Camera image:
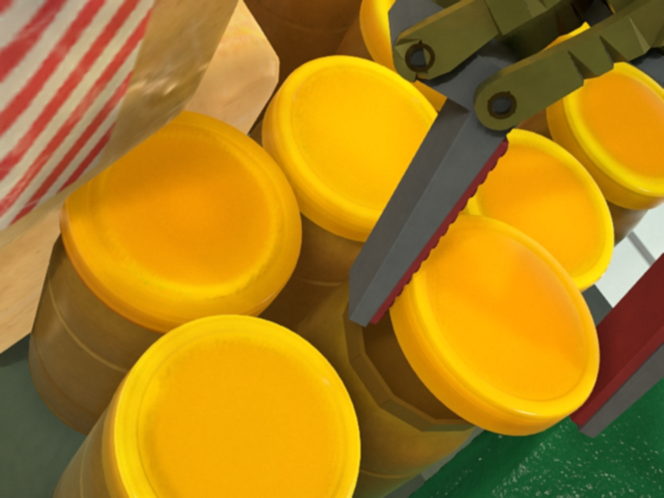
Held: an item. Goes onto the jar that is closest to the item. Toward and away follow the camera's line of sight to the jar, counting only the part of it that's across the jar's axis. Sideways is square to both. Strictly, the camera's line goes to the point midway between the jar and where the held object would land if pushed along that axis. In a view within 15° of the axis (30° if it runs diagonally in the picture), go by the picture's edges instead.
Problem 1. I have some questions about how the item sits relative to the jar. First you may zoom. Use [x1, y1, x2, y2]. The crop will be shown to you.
[240, 138, 600, 498]
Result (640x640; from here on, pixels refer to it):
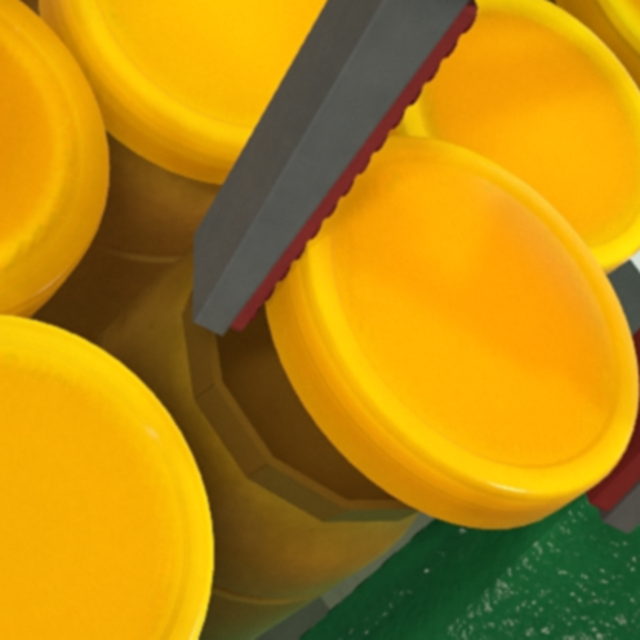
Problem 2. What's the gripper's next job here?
Tilt the item's tail end 3.3° down in the image and 6.7° toward the camera, pivoting on its leading end. Shift the item 6 mm up in the image and 2 mm toward the camera. Then guide it straight on.
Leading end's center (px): (437, 336)
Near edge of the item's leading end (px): (313, 420)
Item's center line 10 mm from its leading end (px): (479, 304)
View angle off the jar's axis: 38.4°
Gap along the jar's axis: 14 mm
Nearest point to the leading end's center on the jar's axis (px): (404, 311)
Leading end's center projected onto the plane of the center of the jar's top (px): (386, 369)
